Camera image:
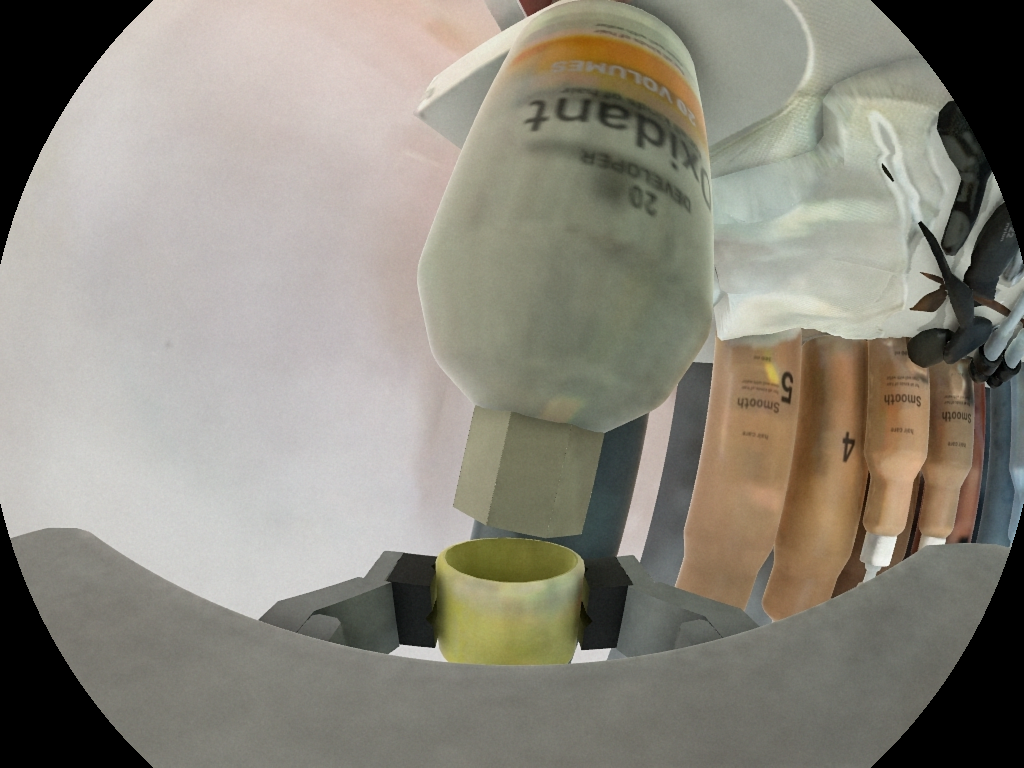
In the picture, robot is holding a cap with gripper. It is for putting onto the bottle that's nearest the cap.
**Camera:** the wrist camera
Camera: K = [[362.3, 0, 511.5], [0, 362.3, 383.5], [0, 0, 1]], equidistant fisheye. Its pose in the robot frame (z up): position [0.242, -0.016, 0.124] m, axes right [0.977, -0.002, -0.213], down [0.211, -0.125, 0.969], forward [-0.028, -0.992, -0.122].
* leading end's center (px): (510, 556)
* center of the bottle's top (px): (518, 515)
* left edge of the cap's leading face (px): (438, 550)
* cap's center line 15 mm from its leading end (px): (508, 612)
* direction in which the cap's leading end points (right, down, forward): [0.03, -0.99, 0.13]
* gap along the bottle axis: 10.9 mm
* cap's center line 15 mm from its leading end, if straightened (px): (497, 611)
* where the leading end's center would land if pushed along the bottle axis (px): (520, 512)
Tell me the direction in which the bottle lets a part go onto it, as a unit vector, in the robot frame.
[0.00, 0.00, -1.00]
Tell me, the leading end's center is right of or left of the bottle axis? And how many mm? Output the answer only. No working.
0.4 mm right
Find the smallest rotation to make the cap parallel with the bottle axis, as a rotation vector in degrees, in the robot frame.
[0, -10, 0]
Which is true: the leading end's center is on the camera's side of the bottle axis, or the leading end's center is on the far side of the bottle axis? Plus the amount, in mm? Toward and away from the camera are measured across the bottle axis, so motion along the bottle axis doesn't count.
3.7 mm to the far side
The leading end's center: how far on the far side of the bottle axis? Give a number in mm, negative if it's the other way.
3.7
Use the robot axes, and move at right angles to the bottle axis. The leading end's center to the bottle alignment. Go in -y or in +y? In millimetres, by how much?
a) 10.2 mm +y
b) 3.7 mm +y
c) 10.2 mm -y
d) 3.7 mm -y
b
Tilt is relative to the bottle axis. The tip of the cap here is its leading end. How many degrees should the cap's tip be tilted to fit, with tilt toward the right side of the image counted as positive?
10°
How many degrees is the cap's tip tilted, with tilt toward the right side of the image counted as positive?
-10°
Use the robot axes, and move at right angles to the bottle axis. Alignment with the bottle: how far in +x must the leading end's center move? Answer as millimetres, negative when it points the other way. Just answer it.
-0.7
